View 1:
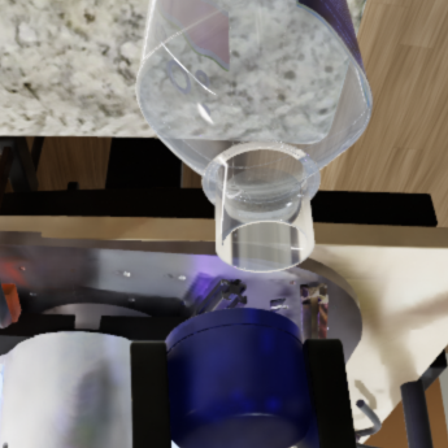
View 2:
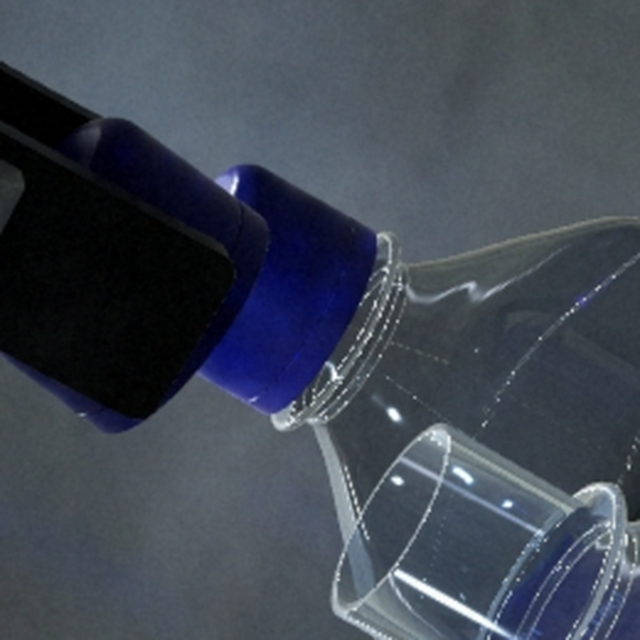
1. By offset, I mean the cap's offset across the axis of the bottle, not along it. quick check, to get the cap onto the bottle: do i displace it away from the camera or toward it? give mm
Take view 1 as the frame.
away from the camera, 7.1 mm
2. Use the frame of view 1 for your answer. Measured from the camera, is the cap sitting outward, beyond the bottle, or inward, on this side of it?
Inward
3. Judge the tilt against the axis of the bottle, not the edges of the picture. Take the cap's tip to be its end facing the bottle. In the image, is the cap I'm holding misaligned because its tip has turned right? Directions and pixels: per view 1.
No
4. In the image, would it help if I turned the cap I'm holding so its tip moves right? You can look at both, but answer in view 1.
Yes
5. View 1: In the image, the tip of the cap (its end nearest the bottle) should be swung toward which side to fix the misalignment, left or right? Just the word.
right
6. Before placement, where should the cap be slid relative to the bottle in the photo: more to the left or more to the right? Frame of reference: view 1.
It should be slid more to the right.
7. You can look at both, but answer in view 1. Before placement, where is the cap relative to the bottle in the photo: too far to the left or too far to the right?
It's too far to the left.
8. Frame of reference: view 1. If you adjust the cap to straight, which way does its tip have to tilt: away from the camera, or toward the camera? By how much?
Toward the camera, 7 degrees
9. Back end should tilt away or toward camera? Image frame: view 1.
away
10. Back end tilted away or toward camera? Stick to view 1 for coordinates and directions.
toward
